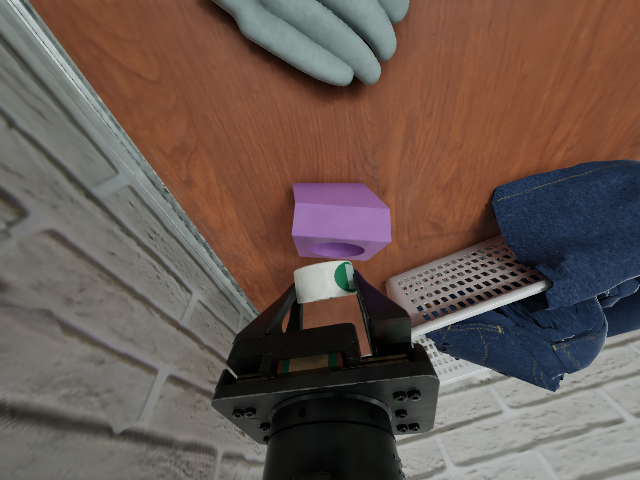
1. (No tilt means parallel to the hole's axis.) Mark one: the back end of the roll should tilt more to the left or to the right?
left

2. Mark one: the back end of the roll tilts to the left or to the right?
right

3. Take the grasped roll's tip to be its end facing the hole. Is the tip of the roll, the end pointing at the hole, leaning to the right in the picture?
No

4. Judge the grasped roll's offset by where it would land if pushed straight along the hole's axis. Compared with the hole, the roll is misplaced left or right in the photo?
Left
